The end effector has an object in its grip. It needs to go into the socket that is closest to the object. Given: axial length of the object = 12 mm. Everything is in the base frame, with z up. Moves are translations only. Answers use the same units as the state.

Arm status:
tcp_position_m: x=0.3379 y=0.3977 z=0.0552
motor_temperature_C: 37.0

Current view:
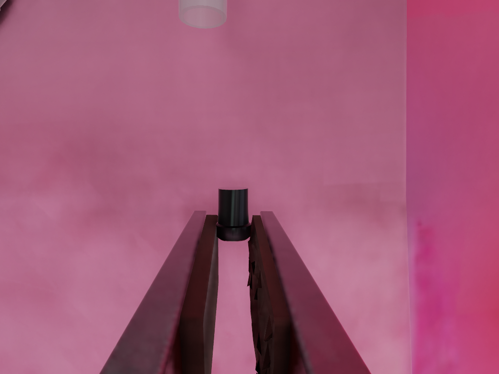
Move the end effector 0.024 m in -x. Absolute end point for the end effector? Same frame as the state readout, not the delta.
x=0.3139 y=0.3977 z=0.0552
